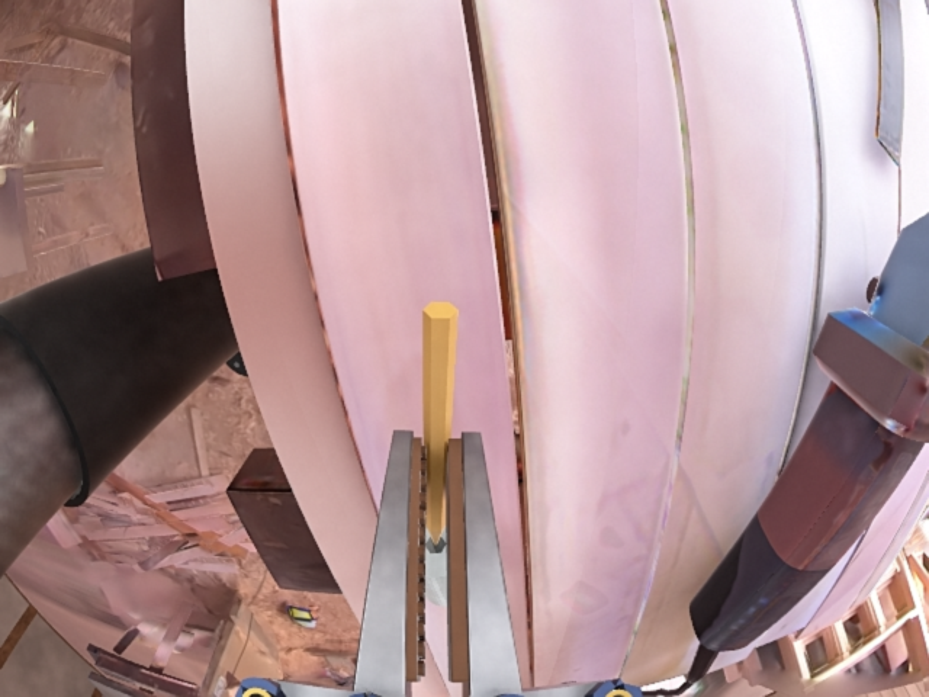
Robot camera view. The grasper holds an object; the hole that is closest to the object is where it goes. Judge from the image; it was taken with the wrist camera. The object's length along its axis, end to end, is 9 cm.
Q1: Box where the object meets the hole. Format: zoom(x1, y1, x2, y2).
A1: zoom(330, 460, 480, 610)
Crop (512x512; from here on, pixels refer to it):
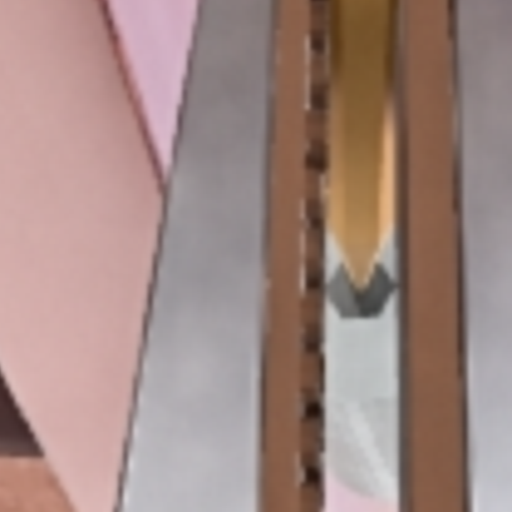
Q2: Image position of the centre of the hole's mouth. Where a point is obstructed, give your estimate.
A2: (359, 289)
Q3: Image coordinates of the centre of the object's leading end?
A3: (359, 286)
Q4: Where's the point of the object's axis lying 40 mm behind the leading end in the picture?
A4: (362, 53)
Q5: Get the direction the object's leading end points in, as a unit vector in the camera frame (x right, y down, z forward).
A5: [-0.06, 0.80, 0.60]
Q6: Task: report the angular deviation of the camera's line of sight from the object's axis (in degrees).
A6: 26.4°
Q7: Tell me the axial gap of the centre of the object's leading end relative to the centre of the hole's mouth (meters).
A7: 0.000 m
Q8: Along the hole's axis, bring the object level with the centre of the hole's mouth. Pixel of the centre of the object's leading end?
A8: (360, 288)
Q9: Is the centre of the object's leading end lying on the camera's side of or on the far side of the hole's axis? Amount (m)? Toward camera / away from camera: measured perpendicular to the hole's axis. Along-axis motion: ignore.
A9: 0.000 m
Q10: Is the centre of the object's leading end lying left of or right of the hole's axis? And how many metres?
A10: 0.000 m
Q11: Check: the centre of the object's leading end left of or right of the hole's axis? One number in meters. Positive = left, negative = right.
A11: 0.000
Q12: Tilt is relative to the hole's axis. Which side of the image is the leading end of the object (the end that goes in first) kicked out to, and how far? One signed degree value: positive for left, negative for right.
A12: 8.8°
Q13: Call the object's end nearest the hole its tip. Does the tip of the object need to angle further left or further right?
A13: Further right
